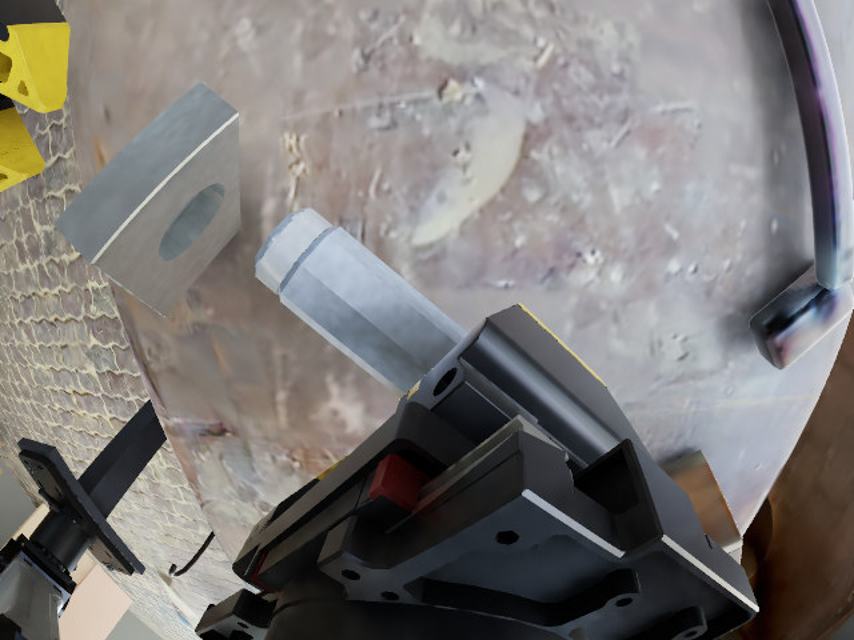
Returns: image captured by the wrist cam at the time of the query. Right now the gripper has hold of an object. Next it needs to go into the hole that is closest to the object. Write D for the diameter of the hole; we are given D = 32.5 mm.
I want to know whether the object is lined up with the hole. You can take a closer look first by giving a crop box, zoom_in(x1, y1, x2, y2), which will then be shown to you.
zoom_in(10, 30, 440, 460)
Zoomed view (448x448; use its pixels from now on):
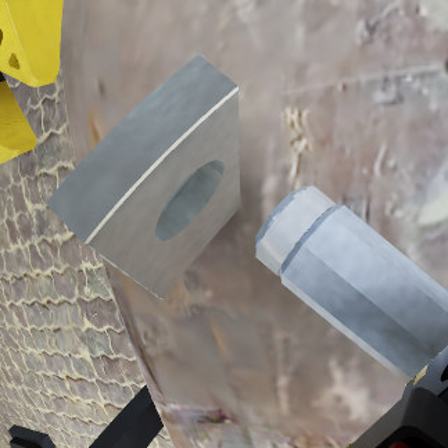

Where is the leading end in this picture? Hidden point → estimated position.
[279, 216]

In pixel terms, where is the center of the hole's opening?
[190, 201]

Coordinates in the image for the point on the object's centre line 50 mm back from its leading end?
[400, 317]

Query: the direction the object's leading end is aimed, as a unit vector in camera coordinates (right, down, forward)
[-0.76, -0.63, -0.17]

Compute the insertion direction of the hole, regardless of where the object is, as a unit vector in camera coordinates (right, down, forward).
[-0.75, -0.62, -0.23]

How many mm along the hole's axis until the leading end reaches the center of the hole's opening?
27.0 mm

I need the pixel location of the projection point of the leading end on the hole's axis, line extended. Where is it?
[250, 252]

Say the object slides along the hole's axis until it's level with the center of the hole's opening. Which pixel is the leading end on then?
[218, 165]

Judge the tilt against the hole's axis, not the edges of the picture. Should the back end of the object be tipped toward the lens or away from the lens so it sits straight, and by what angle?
Away from the lens, 3.6°

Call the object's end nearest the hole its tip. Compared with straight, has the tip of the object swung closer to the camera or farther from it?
farther

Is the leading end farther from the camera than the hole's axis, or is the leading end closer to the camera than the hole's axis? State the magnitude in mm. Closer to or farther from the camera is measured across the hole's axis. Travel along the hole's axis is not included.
closer, 1.2 mm

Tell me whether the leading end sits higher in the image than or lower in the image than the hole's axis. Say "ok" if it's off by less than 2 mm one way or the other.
higher

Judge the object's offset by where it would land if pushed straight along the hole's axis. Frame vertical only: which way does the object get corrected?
Toward the bottom

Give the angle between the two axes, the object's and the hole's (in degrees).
3.6°
